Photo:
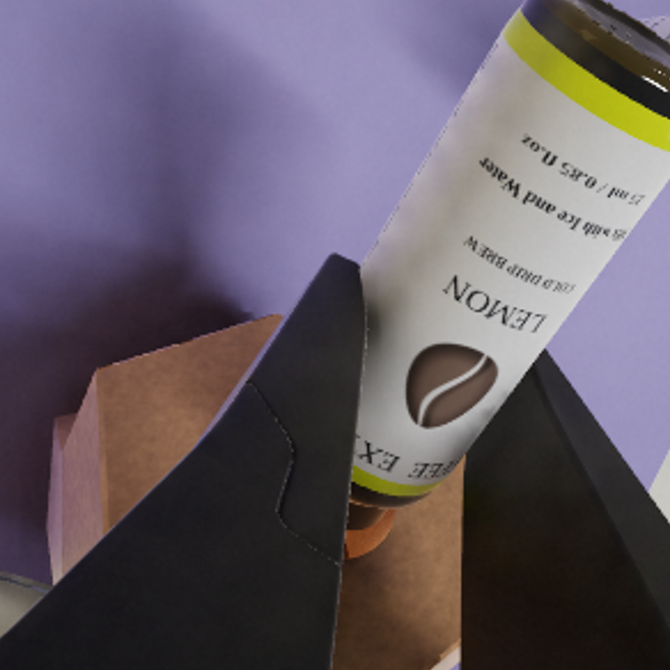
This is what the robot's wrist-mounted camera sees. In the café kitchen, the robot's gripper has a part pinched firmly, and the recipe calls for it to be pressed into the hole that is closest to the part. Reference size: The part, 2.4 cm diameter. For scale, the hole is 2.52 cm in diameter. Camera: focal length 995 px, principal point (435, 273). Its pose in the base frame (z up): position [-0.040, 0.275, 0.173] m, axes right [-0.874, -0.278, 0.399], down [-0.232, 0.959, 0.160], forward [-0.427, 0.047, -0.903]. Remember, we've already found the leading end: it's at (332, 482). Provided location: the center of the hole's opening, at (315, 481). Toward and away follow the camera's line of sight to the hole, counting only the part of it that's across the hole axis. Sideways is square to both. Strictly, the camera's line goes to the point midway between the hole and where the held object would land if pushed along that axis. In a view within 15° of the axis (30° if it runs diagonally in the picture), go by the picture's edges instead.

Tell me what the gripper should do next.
Swing the part's back end 7° toward the camera, pivoting on its leading end. Shift the part 2.1 mm left and 4.2 mm away from the camera. Then guide it straight in.
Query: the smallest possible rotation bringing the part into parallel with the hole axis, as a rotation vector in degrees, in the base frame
[-6, 2, 4]
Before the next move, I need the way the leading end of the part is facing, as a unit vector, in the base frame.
[0.07, 0.89, -0.46]
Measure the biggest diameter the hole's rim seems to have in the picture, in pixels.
178 px
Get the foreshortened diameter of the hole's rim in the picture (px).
132 px
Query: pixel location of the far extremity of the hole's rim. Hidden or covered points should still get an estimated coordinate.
(349, 430)
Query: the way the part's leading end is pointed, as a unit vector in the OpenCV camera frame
[-0.49, 0.76, 0.42]
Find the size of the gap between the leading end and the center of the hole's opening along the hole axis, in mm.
5.9 mm
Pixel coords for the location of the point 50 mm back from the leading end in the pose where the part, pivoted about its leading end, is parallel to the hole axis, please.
(517, 202)
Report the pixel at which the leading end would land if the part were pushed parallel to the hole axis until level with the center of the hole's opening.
(315, 508)
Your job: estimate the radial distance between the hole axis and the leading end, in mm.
4.7 mm
